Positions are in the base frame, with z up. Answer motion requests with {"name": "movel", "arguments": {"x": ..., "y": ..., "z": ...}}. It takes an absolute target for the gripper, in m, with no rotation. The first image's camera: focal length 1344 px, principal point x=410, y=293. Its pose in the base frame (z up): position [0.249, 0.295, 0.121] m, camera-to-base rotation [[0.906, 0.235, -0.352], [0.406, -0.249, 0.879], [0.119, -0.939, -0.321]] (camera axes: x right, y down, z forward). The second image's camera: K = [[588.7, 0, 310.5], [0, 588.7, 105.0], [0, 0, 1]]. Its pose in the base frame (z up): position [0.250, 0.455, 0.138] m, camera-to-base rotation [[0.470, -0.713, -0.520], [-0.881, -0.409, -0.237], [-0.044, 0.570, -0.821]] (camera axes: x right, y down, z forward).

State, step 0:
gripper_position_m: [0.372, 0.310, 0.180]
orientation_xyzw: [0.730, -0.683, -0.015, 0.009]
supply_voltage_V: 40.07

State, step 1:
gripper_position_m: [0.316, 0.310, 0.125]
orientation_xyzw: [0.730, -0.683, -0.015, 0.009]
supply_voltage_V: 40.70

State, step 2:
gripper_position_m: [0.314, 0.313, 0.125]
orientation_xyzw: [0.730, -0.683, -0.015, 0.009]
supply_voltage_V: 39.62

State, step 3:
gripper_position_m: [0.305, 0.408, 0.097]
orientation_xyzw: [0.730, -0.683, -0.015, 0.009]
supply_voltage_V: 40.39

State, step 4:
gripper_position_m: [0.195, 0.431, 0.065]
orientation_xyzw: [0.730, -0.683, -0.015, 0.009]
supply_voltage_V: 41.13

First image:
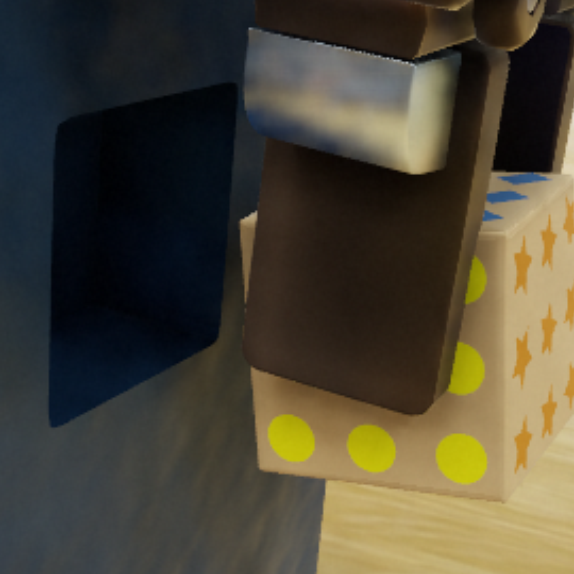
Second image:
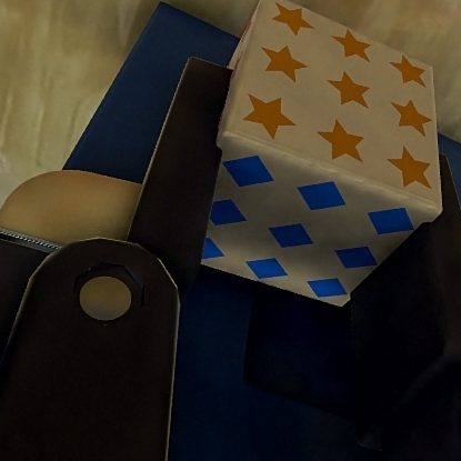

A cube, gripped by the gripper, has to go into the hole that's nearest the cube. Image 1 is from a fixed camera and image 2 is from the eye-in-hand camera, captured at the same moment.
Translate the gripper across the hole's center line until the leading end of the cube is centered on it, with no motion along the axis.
{"name": "movel", "arguments": {"x": 0.195, "y": 0.412, "z": 0.075}}
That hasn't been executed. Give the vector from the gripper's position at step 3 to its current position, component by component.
[-0.110, 0.023, -0.032]
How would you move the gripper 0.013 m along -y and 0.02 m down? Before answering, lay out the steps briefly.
Now at [0.195, 0.431, 0.065]
Move by [0.000, -0.013, -0.020]
x: 0.195 + 0.000 = 0.195
y: 0.431 - 0.013 = 0.418
z: 0.065 - 0.020 = 0.045
=> {"name": "movel", "arguments": {"x": 0.195, "y": 0.418, "z": 0.045}}
